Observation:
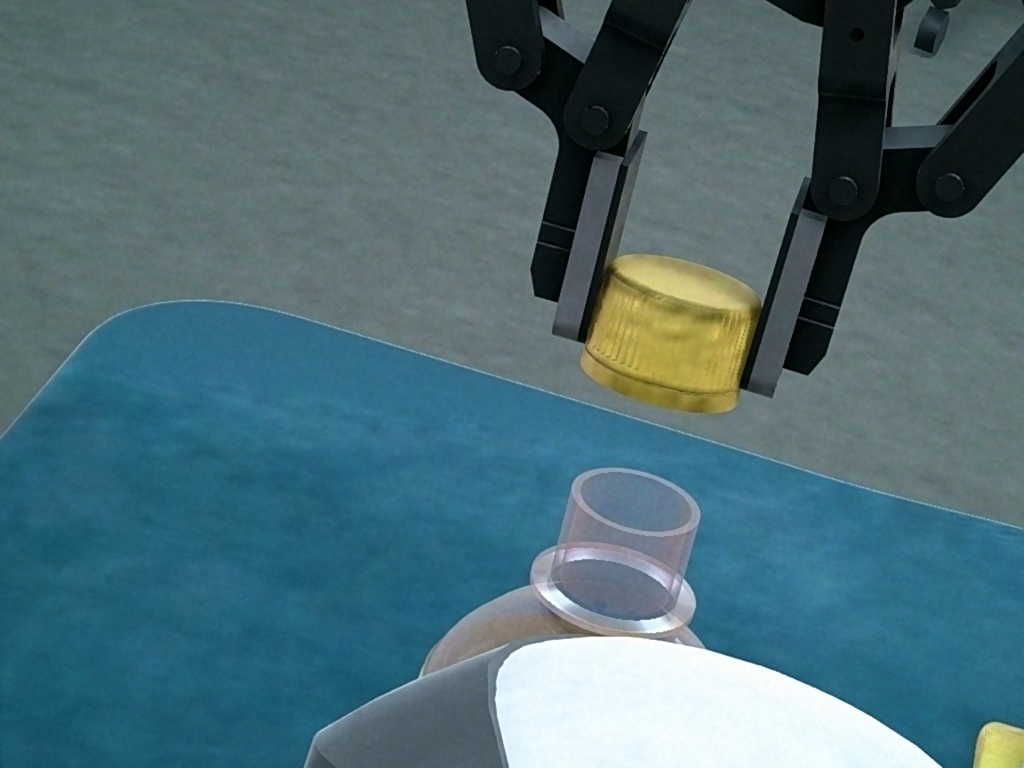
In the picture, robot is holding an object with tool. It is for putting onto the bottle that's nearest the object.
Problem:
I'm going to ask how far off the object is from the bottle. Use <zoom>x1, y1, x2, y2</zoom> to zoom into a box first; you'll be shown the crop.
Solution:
<zoom>460, 210, 820, 570</zoom>
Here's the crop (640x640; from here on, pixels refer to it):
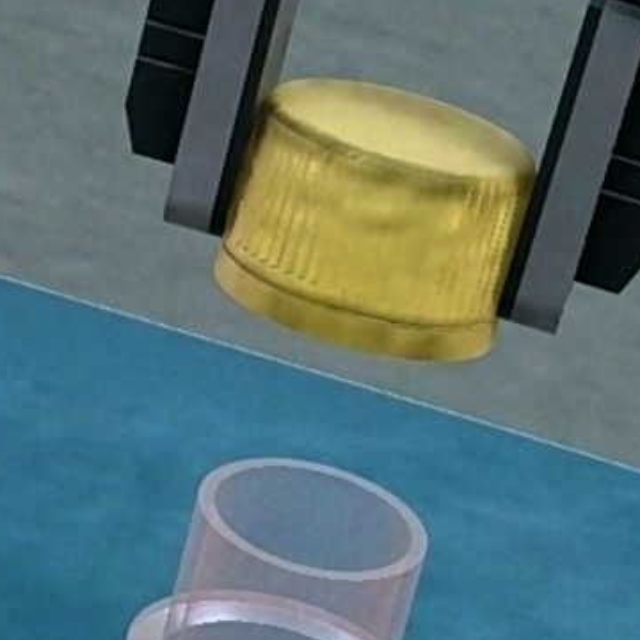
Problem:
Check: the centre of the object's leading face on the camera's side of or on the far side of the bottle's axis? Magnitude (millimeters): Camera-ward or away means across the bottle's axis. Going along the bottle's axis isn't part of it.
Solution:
far side, 2 mm
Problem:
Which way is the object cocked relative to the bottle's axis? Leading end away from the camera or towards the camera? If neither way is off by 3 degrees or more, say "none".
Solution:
towards
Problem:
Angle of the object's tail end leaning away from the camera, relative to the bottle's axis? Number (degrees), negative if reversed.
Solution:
8
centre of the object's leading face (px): [354, 304]
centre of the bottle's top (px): [313, 517]
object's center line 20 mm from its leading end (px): [402, 127]
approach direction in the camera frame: [-0.22, 0.87, 0.45]
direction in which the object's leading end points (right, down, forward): [-0.24, 0.92, 0.31]
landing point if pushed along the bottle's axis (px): [299, 504]
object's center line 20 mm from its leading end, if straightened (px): [400, 137]
